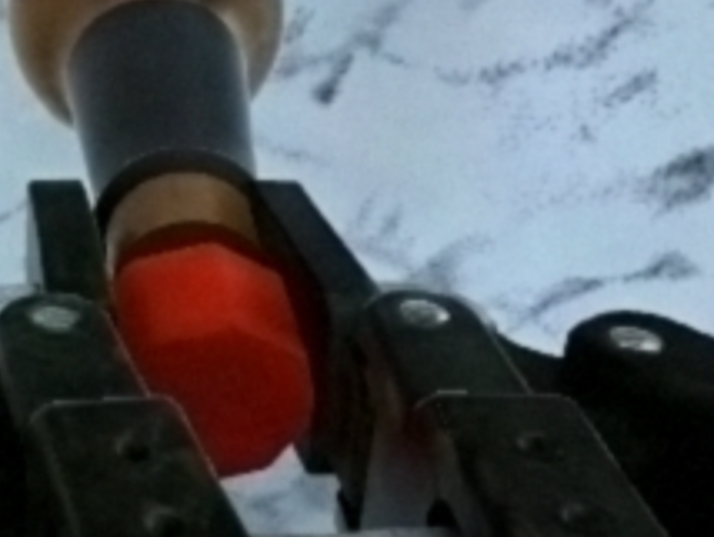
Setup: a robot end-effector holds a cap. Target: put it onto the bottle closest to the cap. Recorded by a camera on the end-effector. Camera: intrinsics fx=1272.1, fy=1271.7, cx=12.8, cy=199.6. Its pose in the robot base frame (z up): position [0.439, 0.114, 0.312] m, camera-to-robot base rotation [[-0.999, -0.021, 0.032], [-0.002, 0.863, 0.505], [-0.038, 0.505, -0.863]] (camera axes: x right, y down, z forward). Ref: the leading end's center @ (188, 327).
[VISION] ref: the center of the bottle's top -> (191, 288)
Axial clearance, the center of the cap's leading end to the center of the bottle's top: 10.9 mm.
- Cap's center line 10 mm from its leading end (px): (204, 383)
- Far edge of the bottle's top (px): (199, 353)
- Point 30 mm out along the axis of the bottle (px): (214, 449)
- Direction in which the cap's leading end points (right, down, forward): [-0.07, -0.54, 0.84]
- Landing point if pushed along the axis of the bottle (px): (181, 276)
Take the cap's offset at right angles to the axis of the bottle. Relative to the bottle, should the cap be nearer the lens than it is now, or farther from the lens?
Farther
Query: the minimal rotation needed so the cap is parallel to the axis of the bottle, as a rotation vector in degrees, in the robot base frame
[2, 6, 0]
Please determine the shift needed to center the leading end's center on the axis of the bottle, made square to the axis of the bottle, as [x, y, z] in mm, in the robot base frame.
[-1.4, 1.8, 0.0]
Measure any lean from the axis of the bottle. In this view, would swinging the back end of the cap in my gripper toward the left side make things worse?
No
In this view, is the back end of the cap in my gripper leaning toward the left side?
No
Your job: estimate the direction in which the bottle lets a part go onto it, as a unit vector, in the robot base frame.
[0.00, 0.00, -1.00]
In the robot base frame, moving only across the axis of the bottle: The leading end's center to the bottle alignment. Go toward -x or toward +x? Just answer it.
-x
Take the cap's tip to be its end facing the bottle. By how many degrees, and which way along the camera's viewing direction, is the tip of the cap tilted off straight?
3° toward the camera
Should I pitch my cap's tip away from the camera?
Yes.
